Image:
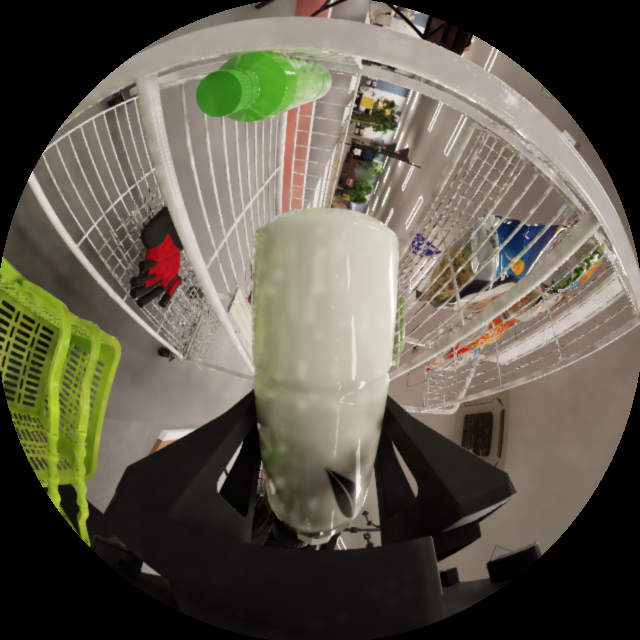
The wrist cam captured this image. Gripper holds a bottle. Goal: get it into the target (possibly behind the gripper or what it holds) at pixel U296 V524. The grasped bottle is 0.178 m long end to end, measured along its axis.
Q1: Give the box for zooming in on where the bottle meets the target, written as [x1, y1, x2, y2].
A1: [250, 410, 430, 590]
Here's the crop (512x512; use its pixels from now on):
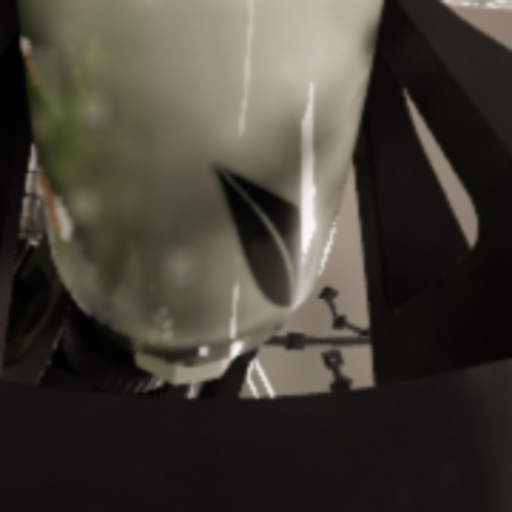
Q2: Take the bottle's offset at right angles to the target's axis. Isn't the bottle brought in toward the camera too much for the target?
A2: Yes
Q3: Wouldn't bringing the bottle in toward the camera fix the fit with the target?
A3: No
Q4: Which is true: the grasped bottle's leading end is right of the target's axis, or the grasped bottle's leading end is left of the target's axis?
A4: right
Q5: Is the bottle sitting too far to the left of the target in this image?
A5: No
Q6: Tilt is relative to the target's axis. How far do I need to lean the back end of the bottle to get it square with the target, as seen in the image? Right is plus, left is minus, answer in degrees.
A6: 12°
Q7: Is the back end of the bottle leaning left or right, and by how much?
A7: Left, 12°
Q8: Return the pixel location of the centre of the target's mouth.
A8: [133, 324]
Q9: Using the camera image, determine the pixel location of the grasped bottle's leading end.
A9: [184, 341]
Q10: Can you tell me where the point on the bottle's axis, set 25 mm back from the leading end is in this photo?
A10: [186, 292]
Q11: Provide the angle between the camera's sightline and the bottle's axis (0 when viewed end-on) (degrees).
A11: 28
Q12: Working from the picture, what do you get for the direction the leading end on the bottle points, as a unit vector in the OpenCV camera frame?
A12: [-0.03, 0.99, 0.13]
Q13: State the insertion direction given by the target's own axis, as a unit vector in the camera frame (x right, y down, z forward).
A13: [-0.25, 0.96, 0.14]
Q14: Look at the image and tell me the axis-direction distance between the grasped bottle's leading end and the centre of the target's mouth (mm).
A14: 6
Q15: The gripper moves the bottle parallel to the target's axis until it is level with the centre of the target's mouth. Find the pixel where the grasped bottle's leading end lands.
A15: [179, 350]
